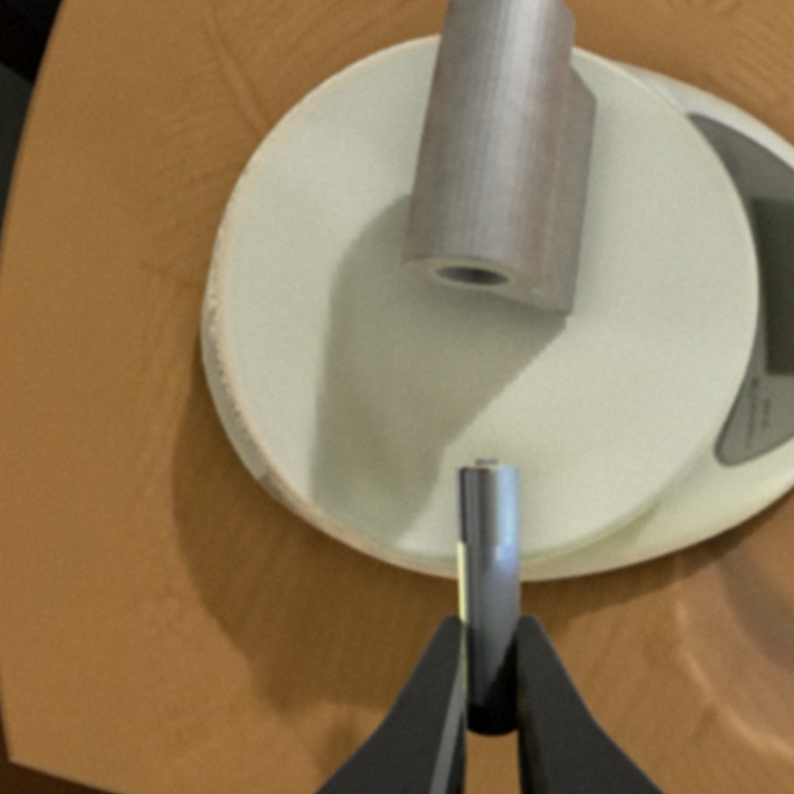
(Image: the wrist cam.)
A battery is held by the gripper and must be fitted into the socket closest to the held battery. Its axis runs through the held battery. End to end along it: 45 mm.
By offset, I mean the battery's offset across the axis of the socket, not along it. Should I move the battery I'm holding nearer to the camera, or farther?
I should move it nearer.
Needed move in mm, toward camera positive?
6.1 mm
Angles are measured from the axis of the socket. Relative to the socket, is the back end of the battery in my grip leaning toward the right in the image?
Yes
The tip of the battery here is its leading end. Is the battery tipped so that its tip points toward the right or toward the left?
Its tip points toward the left.
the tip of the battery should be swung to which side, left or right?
right
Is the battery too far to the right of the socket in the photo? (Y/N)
Y
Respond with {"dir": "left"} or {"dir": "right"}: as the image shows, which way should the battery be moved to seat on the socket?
{"dir": "left"}
